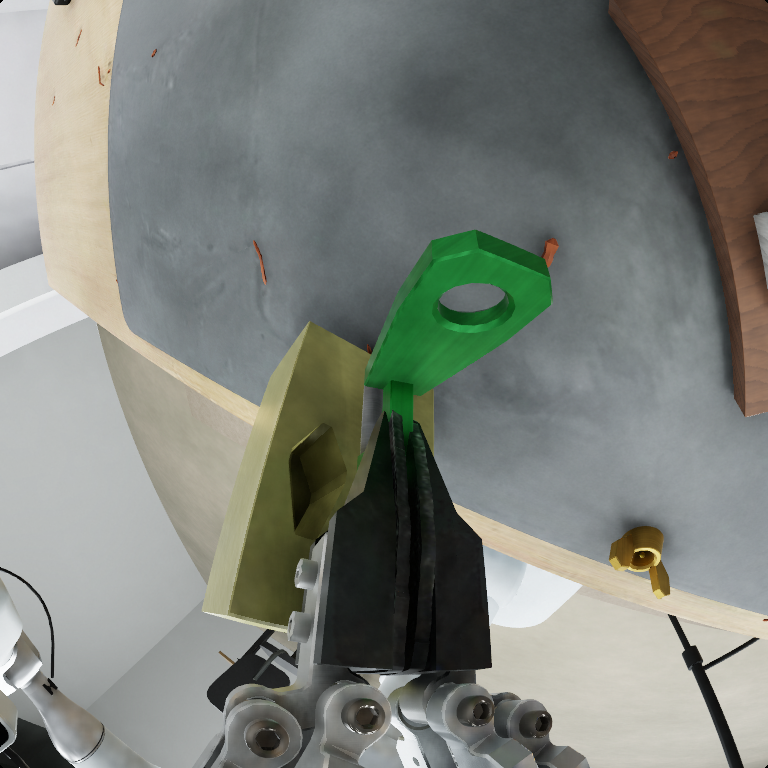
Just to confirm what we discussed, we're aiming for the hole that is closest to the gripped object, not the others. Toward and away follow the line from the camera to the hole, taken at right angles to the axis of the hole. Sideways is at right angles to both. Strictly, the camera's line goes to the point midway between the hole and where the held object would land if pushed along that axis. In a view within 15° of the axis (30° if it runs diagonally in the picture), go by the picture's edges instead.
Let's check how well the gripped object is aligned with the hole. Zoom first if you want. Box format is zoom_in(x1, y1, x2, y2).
zoom_in(200, 180, 660, 640)
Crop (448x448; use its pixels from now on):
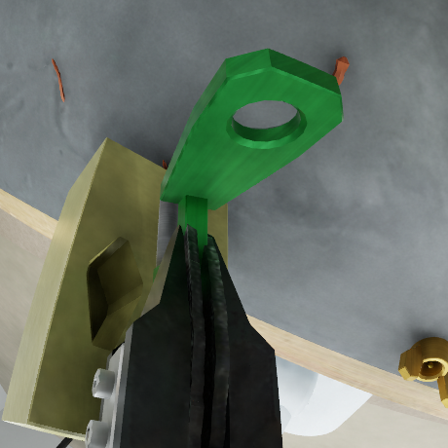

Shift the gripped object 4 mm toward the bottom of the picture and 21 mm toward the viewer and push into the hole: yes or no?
No. Swing the gripped object's rear end 19 degrees away from the viewer, pivoting on its leading end. Then make that move, and push it straight in.

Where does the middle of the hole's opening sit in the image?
x=113, y=289

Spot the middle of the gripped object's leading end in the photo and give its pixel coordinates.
x=164, y=232

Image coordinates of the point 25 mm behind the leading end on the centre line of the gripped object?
x=195, y=202

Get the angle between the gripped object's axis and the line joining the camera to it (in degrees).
25 degrees

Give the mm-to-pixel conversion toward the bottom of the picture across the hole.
3.4

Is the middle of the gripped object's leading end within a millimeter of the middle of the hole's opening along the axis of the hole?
no

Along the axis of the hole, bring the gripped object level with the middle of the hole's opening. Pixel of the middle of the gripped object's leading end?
x=147, y=246

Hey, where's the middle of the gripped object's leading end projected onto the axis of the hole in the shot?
x=130, y=277
